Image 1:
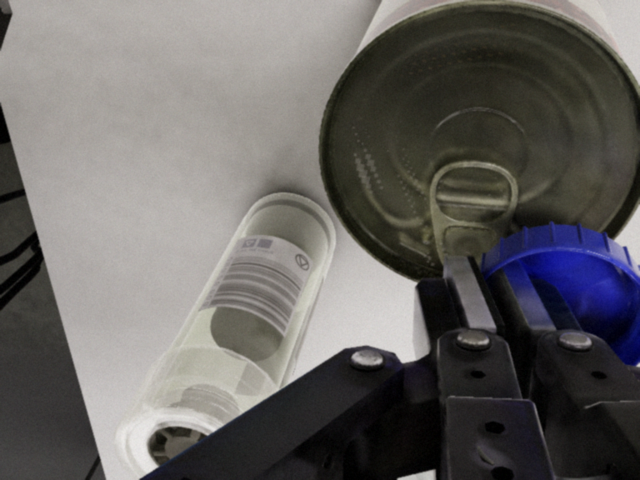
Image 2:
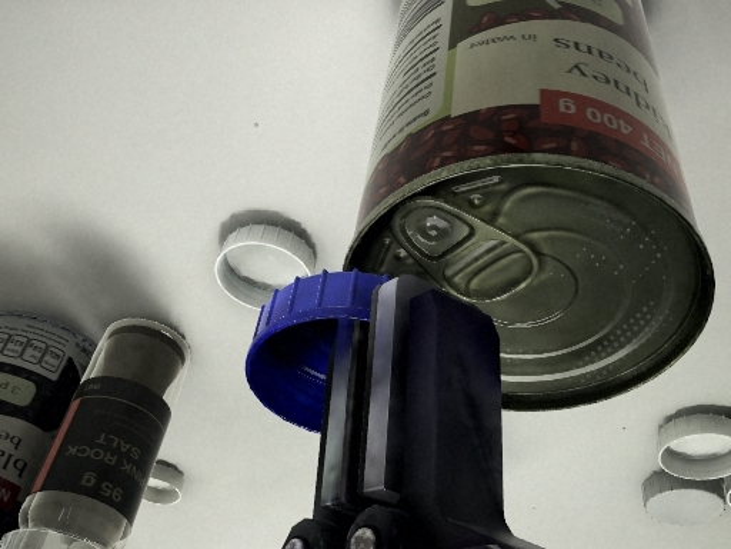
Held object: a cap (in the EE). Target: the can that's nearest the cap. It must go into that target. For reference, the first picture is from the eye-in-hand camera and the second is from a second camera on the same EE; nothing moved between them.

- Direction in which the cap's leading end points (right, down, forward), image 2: [0.09, -0.73, 0.68]
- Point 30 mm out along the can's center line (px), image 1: (472, 235)
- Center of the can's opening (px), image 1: (477, 165)
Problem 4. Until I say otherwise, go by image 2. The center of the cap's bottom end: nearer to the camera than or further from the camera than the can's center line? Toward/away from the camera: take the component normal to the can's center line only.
Nearer
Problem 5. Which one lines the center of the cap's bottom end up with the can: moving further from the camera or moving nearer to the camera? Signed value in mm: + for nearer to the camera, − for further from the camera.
-1.7
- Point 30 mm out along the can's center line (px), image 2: (521, 432)
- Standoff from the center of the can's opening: 12.4 mm
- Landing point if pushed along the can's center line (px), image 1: (551, 263)
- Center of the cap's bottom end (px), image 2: (356, 335)
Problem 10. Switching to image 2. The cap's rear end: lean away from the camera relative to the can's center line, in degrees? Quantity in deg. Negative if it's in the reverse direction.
+1
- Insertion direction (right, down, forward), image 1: [0.21, -0.54, 0.81]
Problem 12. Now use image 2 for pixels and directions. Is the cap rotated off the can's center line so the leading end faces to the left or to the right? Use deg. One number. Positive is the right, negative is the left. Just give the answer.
-2
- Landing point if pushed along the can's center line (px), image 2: (363, 289)
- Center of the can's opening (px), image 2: (519, 307)
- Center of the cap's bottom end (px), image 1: (554, 294)
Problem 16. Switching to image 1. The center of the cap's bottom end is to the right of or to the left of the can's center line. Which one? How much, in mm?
Right, 16.4 mm
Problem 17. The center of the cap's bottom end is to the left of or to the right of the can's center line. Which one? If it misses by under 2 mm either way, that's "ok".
Right
